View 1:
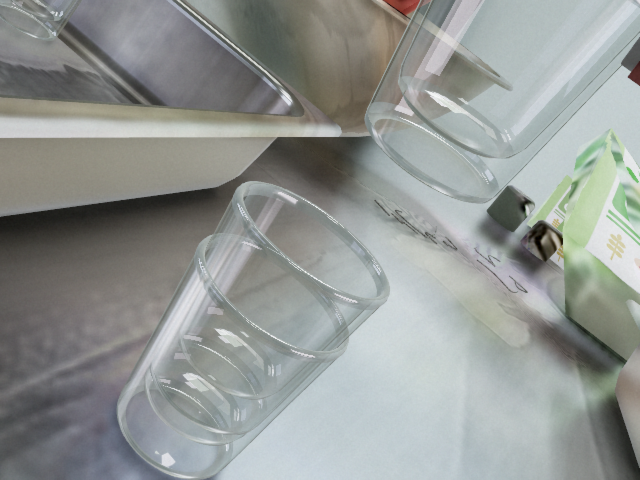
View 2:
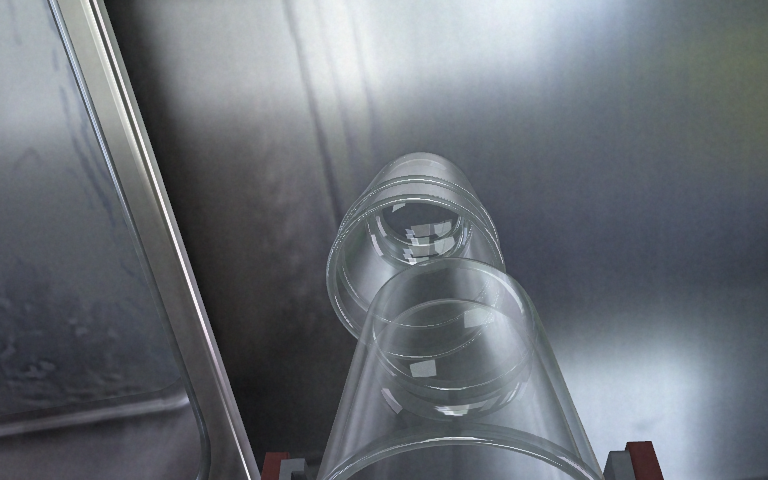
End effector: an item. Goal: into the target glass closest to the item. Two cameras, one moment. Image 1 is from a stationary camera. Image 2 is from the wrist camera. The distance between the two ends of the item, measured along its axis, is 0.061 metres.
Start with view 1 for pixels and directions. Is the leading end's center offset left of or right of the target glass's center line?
right
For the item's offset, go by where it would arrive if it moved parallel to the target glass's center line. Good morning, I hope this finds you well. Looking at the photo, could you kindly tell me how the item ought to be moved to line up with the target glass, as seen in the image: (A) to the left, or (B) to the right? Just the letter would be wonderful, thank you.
A
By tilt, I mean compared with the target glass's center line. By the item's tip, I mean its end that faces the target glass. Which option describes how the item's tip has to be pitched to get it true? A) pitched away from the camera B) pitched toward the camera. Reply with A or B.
B
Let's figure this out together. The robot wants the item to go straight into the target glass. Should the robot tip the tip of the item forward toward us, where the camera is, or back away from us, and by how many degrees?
Forward toward us, 10 degrees.
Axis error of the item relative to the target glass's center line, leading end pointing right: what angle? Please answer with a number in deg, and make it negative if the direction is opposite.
+3
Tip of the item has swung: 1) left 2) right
2
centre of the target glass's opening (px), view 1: (316, 238)
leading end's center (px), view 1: (427, 157)
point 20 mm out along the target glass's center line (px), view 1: (358, 182)
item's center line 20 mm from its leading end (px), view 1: (471, 93)
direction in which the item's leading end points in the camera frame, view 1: [-0.47, 0.74, 0.48]
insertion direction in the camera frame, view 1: [-0.57, 0.75, 0.33]
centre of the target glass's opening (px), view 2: (415, 282)
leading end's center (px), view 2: (450, 326)
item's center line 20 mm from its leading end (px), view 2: (452, 384)
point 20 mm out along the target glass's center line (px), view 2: (412, 313)
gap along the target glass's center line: 36.4 mm
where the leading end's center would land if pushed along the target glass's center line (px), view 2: (448, 267)
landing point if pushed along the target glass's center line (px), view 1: (347, 260)
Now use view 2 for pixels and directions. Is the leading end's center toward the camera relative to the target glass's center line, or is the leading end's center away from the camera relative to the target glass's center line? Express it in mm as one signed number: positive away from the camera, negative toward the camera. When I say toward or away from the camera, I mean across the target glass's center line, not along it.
-4.8
